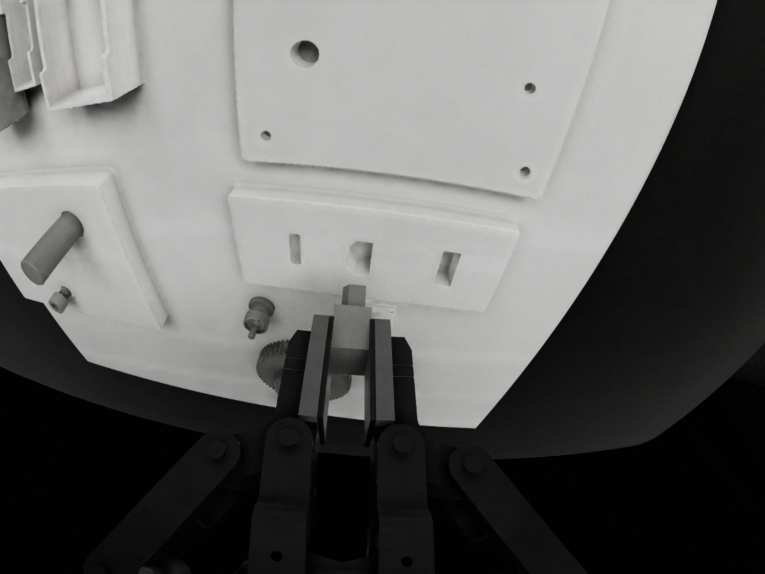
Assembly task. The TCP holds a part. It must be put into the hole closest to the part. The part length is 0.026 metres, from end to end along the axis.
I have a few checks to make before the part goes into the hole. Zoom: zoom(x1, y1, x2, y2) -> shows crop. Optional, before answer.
zoom(260, 180, 460, 380)
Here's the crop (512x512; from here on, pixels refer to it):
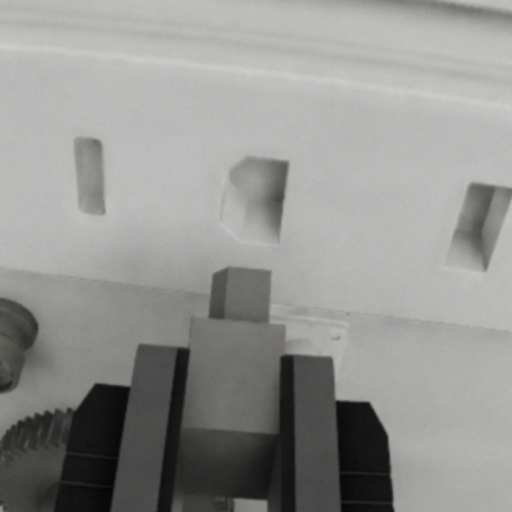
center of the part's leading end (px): (238, 302)
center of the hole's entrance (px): (253, 202)
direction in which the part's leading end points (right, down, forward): [0.02, -0.80, 0.59]
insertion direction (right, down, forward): [0.06, -0.72, 0.70]
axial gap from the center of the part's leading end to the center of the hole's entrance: 23.5 mm
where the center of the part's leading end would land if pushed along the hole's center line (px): (256, 194)
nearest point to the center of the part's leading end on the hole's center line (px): (235, 309)
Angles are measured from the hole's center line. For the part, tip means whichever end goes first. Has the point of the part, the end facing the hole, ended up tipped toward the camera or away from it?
Toward the camera
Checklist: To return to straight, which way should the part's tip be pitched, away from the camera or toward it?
The tip should be pitched 7° away from the camera.
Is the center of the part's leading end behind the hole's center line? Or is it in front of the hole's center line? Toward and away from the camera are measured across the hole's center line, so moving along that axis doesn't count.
in front
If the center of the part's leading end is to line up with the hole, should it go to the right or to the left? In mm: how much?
left, 0.3 mm
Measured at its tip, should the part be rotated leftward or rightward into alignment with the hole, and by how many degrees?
Rightward, 4°
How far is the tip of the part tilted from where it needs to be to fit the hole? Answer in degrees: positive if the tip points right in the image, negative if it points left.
-4°
